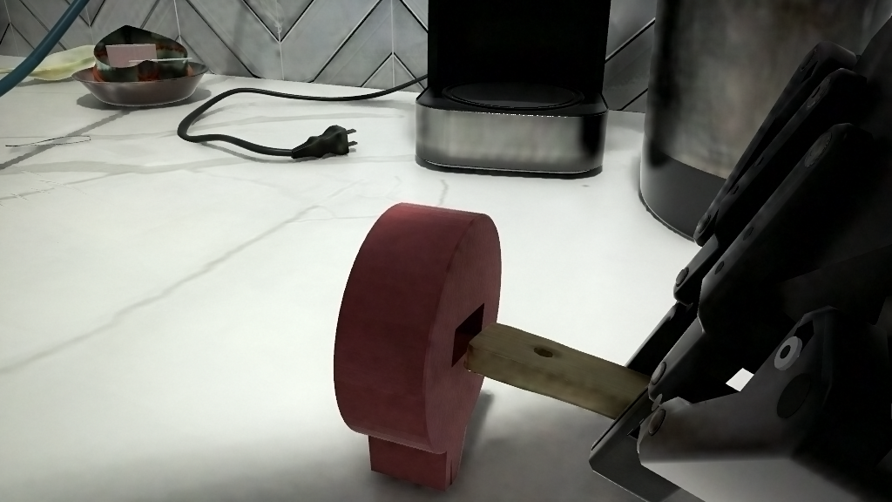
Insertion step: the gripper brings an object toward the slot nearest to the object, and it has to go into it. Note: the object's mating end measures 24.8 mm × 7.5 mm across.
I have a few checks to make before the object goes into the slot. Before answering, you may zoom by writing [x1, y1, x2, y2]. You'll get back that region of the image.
[400, 200, 670, 470]
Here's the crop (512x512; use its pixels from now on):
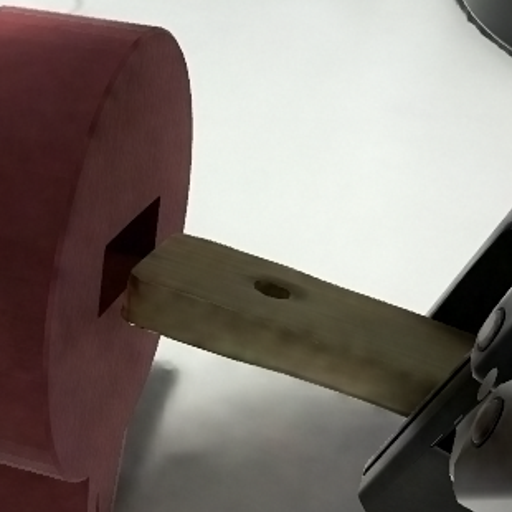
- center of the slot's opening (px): [131, 252]
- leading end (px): [146, 271]
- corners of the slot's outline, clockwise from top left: [104, 246], [160, 193], [154, 258], [97, 319]
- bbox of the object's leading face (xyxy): [115, 228, 173, 319]
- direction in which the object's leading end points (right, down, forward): [-0.91, -0.26, 0.31]
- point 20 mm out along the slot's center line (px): [259, 279]
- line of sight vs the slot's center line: 75°
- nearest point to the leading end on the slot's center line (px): [145, 255]
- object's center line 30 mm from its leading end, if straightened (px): [341, 312]
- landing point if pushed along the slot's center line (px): [131, 268]

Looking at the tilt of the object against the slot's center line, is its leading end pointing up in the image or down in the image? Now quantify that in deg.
up, 6°

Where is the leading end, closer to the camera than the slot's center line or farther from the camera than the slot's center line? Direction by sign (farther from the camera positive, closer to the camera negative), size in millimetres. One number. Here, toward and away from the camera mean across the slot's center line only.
2
